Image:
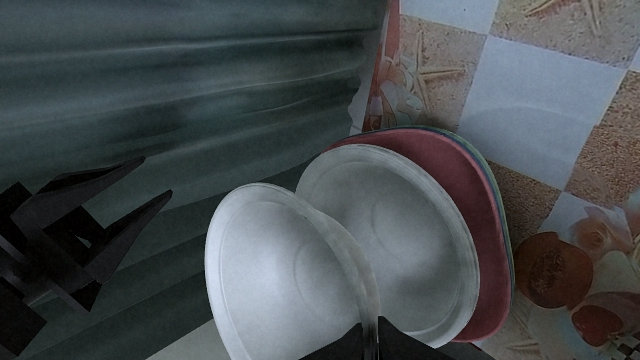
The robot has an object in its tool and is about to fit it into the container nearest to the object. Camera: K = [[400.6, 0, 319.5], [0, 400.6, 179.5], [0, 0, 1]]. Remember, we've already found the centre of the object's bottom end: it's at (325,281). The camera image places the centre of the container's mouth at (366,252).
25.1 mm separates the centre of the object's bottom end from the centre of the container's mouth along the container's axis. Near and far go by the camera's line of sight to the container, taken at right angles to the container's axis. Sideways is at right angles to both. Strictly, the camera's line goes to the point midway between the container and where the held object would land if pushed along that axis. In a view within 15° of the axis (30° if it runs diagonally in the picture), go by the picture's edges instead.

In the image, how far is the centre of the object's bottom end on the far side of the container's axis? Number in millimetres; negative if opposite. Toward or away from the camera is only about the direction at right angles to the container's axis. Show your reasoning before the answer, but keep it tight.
Leading end at (325,281), container at (366,252)
Gap along the axis ≈ 25.1 mm
Pushed straight in, it lands at (351,264)
Its miss has a component of 19.0 px away from the camera
Scale that way ≈ 1.02 px/mm
Offset = 19.0 / 1.02 = 18.6 mm
So: 18.6

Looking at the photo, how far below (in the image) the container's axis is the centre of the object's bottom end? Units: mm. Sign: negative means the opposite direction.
0.5

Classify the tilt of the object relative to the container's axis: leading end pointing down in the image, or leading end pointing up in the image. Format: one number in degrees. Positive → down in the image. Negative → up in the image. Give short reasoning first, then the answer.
Leading end at (325,281)
30 mm back along its center line: (290,299)
If it were straight, that would be at (290,306)
The difference has a component of 5.9 px up in the image
At about 1.79 px/mm, that's 5.9 / 1.79 = 3.3 mm
Its tail end leans asin(3.3 / 30) = 6° that way, so its leading end points down in the image
So: 6

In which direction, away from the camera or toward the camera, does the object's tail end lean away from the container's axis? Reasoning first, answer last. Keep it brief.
If it were straight, the object would be seen about 54° from end-on
It's seen about 49° from end-on
Its tail end leans 54 - 49 = 5° toward the camera, so its leading end points away from the camera
So: toward

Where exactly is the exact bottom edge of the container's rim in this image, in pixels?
(428,343)

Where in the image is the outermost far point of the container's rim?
(318,285)

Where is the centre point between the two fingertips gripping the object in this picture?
(370,332)

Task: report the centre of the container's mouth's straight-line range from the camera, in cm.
25.9 cm

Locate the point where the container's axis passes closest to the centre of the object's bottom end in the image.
(340,270)
